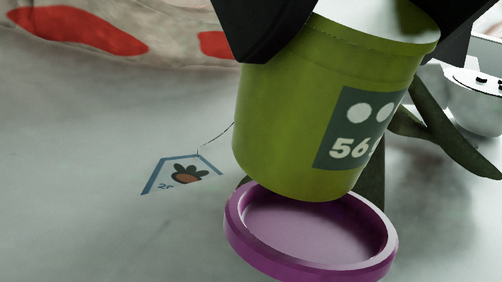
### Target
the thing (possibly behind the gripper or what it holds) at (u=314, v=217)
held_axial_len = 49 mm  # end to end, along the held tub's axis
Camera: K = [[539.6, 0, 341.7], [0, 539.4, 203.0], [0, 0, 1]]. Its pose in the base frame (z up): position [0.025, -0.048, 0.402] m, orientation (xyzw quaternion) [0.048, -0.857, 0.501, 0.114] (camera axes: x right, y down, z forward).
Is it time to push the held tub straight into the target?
No. Swing the held tub's tail end 6.4° left and 6.6° to the far side, pivoting on its leading end. Shift the held tub 9 mm right and 9 mm to the near side. Then guide it straight in.

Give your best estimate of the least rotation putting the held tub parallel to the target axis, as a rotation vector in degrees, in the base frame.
[7, 6, 0]

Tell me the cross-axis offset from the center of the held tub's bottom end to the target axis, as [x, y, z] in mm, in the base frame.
[-8.7, 9.5, 0.0]

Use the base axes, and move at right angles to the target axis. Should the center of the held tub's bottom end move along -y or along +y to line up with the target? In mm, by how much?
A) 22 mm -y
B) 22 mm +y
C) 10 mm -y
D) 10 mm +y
D

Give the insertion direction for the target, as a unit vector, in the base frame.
[0.00, 0.00, -1.00]
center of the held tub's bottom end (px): (294, 161)
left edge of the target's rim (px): (241, 199)
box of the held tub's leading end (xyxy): [230, 125, 354, 203]
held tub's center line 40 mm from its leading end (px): (341, 32)
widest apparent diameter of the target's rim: 149 px
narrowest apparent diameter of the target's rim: 75 px
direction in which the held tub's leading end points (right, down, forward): [-0.34, 0.76, 0.56]
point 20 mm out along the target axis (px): (331, 154)

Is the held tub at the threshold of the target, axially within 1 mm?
no
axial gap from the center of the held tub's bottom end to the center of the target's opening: 11 mm
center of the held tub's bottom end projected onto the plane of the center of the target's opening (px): (286, 195)
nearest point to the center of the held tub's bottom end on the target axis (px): (323, 183)
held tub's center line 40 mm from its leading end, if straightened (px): (325, 21)
